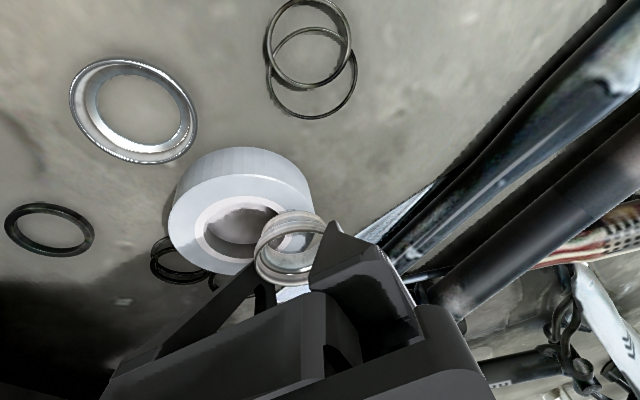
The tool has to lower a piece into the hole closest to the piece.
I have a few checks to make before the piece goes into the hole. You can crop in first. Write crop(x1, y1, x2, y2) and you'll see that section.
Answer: crop(120, 60, 430, 370)
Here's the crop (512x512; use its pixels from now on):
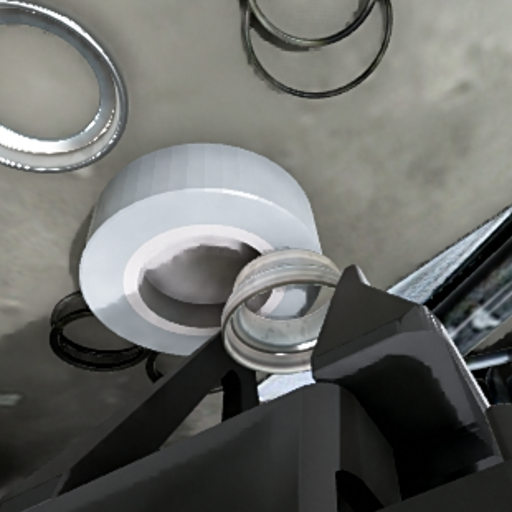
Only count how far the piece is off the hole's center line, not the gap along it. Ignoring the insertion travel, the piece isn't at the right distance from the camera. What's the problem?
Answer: It's too far from the camera.
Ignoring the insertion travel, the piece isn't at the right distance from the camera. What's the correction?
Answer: Bring it closer to the camera.
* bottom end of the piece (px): (288, 287)
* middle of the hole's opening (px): (208, 285)
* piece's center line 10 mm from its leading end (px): (292, 312)
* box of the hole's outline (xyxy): [137, 235, 274, 328]
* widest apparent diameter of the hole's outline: 137 px
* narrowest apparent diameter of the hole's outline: 93 px
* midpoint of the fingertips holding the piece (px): (297, 313)
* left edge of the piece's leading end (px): (233, 292)
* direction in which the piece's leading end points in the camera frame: [-0.17, -0.64, 0.75]
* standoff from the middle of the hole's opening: 3 mm
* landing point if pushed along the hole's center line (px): (287, 281)
